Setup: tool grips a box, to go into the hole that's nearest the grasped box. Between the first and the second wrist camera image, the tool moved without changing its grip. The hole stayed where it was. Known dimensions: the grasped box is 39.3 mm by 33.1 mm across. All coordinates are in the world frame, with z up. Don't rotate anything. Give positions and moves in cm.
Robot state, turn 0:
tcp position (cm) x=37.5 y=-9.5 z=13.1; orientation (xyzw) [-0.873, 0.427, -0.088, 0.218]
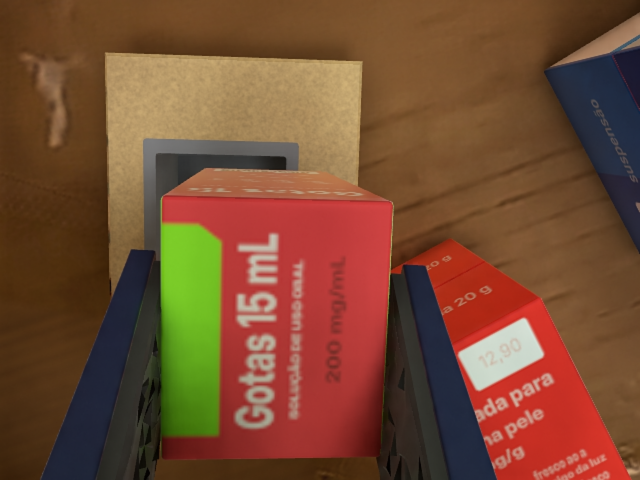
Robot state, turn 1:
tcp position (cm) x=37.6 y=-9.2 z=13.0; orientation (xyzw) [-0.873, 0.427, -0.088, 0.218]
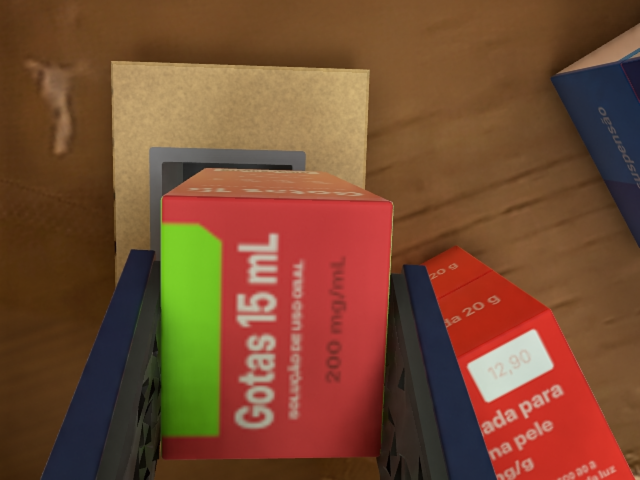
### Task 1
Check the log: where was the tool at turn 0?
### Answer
x=37.5 y=-9.5 z=13.1
